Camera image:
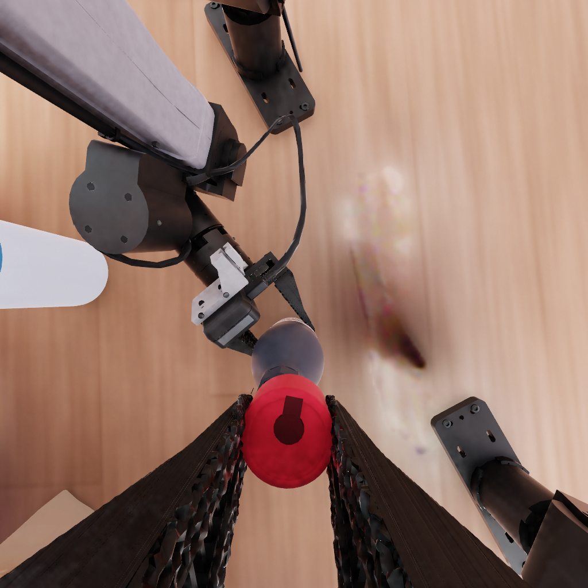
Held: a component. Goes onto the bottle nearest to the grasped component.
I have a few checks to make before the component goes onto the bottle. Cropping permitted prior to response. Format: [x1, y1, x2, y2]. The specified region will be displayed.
[220, 340, 390, 510]
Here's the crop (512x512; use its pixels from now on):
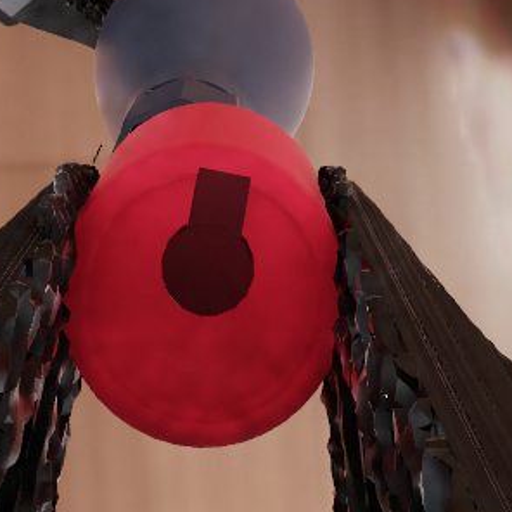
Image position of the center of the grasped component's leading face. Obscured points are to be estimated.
[209, 222]
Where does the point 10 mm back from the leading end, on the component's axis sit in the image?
[206, 257]
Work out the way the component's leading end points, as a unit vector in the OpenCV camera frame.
[0.02, 0.08, 1.00]
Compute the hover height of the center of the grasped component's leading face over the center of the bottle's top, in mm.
24.3 mm
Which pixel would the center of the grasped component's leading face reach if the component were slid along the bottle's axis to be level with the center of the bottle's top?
[215, 154]
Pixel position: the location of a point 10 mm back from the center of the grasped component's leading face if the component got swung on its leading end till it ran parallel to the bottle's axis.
[205, 261]
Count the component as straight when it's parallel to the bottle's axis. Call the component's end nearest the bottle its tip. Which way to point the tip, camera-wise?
Toward the camera.
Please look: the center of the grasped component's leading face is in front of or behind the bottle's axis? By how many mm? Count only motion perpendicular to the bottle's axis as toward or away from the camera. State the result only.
In front, 4.8 mm
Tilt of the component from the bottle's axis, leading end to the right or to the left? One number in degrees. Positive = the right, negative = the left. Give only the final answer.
0
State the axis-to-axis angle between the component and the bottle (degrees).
2 degrees
